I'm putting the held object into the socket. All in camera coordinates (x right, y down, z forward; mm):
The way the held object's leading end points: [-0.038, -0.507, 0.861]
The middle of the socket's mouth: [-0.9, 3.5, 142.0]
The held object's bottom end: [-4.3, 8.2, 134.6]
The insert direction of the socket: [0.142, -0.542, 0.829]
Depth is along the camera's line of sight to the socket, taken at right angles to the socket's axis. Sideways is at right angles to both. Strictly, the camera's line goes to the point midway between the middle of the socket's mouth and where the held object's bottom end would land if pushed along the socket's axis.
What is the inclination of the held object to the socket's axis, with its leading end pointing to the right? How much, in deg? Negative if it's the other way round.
-9
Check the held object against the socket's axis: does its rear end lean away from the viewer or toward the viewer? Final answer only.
toward
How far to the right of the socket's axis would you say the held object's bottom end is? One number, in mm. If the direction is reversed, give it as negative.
-2.2
